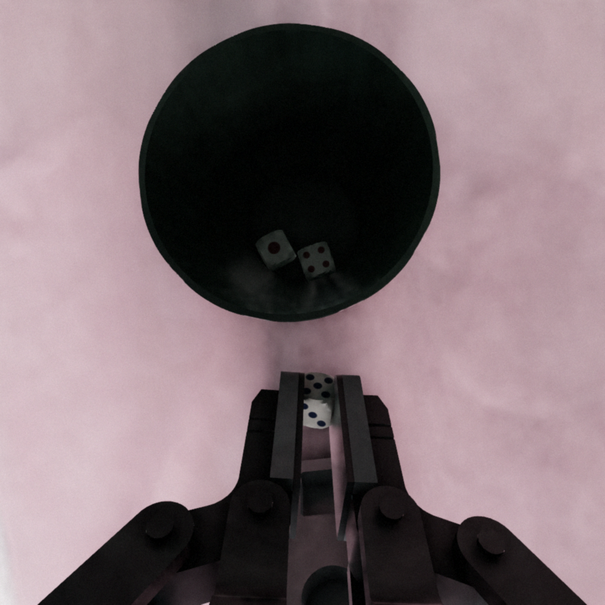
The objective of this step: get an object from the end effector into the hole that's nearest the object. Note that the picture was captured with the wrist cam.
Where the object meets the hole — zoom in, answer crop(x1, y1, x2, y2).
crop(200, 330, 420, 550)
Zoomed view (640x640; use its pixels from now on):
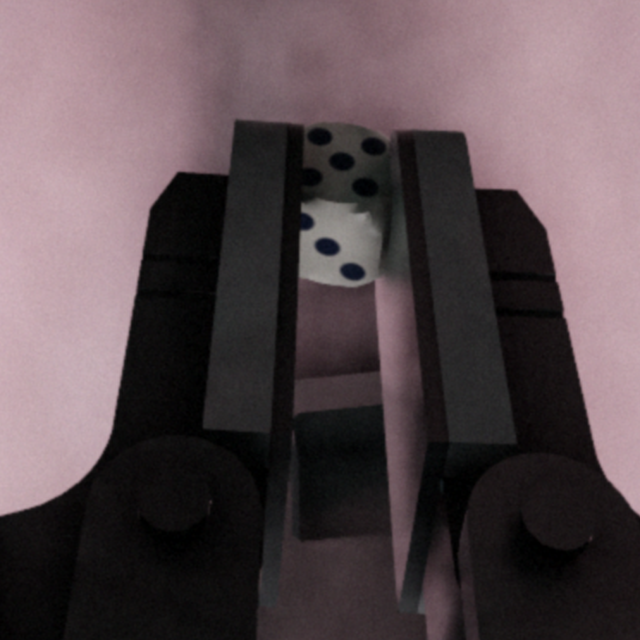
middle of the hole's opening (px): (365, 467)
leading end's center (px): (333, 242)
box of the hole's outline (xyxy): [290, 399, 447, 542]
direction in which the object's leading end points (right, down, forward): [-0.06, 0.82, 0.57]
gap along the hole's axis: 33.1 mm
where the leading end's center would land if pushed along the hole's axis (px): (368, 453)

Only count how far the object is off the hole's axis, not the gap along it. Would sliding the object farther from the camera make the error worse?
Yes

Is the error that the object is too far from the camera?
Yes

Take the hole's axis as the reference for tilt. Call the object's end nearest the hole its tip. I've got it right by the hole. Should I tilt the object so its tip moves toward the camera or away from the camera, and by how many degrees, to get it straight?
Tip toward the camera, 5°

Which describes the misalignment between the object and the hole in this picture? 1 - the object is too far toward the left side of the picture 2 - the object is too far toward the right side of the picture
2

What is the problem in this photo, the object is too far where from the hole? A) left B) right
B

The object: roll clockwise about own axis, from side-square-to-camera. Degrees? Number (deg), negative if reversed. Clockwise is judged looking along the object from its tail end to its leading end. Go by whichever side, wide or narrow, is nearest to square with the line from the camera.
+5

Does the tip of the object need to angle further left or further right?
Further right

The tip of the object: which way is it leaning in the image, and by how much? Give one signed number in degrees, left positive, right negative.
11°

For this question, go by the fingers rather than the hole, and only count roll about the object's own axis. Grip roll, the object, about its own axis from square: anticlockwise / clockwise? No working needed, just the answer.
clockwise

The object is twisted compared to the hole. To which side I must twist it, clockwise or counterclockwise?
Counterclockwise
